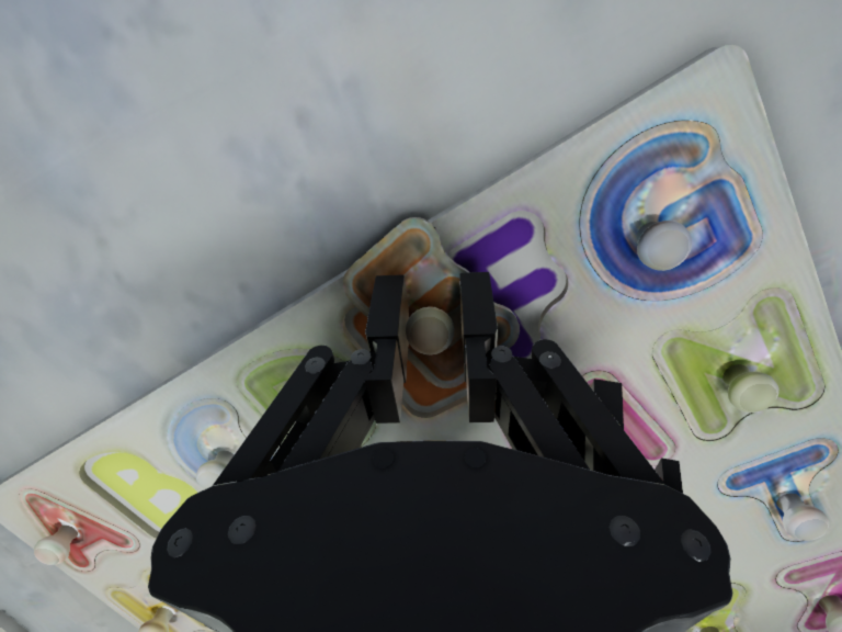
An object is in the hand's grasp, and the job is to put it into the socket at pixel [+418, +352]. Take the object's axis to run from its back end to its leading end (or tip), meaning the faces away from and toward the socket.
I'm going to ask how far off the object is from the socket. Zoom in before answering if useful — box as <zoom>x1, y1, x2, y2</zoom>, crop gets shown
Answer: <zoom>160, 30, 650, 520</zoom>
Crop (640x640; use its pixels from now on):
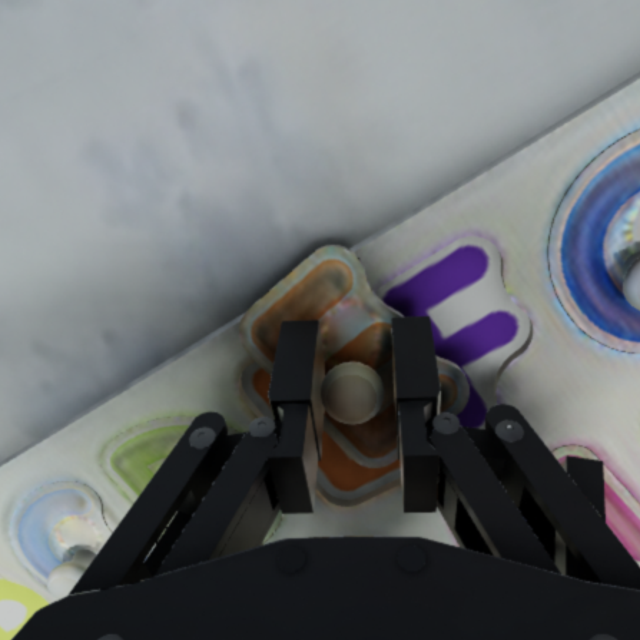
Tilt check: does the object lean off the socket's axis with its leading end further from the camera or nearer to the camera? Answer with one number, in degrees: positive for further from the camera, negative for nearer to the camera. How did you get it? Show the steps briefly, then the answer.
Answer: If it were straight, the object would be seen about 24° from end-on
It's seen about 17° from end-on
Its back end leans 24 - 17 = 7° nearer to the camera, so its leading end points further from the camera
Final answer: 7
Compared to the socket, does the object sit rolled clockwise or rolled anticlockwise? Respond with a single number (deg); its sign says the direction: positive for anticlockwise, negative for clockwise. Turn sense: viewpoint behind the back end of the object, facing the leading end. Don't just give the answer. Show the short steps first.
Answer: Across its leading end, its midline runs from [280, 279] to [425, 433]
Matched to the socket, that would run from [292, 269] to [413, 441]
So it's rolled about 8° anticlockwise
Final answer: 8
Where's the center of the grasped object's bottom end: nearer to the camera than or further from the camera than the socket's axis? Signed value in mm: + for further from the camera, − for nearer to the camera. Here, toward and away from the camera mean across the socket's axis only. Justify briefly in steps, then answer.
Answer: Leading end at [355, 359], socket at [337, 421]
Gap along the axis ≈ 7.2 mm
Pushed straight in, it lands at [356, 345]
Its miss has a component of 77.9 px nearer to the camera
Scale that way ≈ 3.88 px/mm
Offset = 77.9 / 3.88 = 20.1 mm
Final answer: -20.1
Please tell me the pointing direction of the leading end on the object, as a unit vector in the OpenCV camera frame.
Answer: [0.06, -0.32, 0.95]
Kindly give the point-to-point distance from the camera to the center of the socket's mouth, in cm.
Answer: 14.9 cm
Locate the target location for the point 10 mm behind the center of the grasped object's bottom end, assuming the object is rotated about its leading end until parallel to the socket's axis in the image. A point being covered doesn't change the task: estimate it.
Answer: [352, 379]
